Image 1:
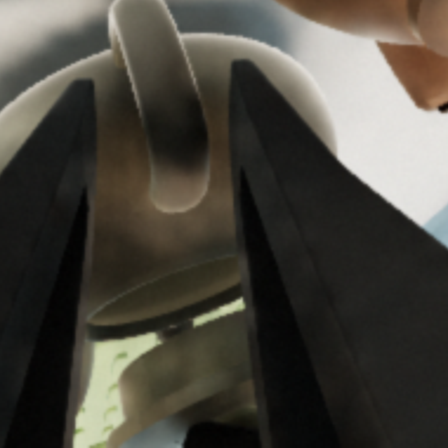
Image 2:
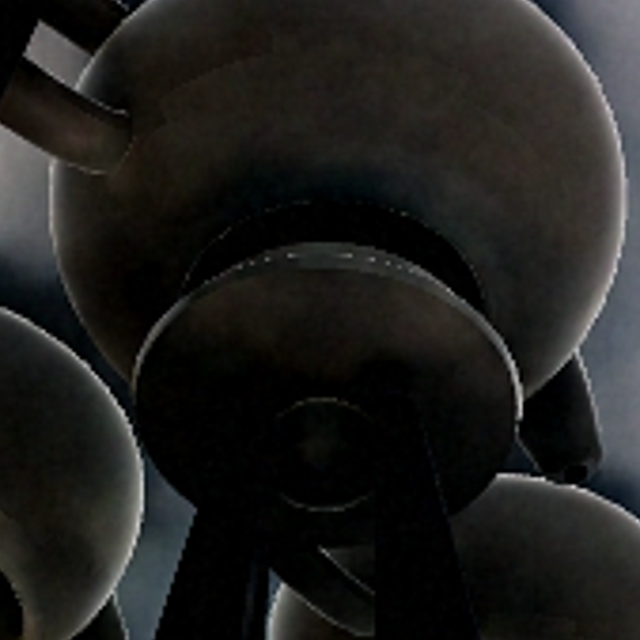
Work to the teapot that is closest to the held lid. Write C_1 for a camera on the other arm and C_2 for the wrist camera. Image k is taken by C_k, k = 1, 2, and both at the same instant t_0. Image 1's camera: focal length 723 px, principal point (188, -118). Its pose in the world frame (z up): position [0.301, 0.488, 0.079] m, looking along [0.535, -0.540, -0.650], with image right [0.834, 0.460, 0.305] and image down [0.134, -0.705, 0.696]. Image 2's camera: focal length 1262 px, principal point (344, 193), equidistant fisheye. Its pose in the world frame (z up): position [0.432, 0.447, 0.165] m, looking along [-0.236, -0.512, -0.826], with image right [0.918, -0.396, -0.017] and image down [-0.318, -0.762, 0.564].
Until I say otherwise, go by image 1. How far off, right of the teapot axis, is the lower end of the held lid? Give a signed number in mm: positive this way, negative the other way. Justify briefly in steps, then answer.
Leading end at (210, 344), teapot at (184, 296)
Gap along the axis ≈ 9.3 mm
Pushed straight in, it lands at (194, 290)
Its miss has a component of 11.9 px right
Scale that way ≈ 5.19 px/mm
Offset = 11.9 / 5.19 = 2.3 mm
Final answer: 2.3
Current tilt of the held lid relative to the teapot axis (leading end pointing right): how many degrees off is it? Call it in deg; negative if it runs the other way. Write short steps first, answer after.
Leading end at (210, 344)
10 mm back along its center line: (229, 406)
If it were straight, that would be at (228, 406)
The difference has a component of 0.8 px right
At about 5.72 px/mm, that's 0.8 / 5.72 = 0.1 mm
Its rear end leans asin(0.1 / 10) = 1° that way, so its leading end points left
Final answer: -1
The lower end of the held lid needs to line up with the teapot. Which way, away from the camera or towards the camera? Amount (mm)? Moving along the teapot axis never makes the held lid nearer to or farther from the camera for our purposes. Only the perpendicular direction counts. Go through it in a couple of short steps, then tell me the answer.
Image 1: leading end at (210, 344), teapot at (184, 296)
Image 2: leading end at (328, 361), teapot at (330, 328)
Let g be the gap along the axis, d the offset away from image 1's camera, and s the offset to the right in image 1
s ≈ 2.3 mm
In image 1 it looks 8.8 mm out along the axis: 0.98 g + 0.22 d = 8.8
In image 2 it looks 0.0 mm across the axis (right is positive): 0.85 d + 0.52 s = 0.0
Solving: g = 9.3 mm, d = -1.4 mm
Final answer: Away, 1.4 mm
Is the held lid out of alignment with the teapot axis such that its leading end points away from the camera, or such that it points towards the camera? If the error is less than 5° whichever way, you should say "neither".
neither
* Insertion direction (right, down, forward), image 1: [-0.30, -0.70, 0.65]
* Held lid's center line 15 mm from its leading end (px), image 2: (323, 449)
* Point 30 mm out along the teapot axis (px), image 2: (323, 506)
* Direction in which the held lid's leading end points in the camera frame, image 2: [0.03, -0.55, 0.84]
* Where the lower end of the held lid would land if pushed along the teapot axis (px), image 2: (330, 312)
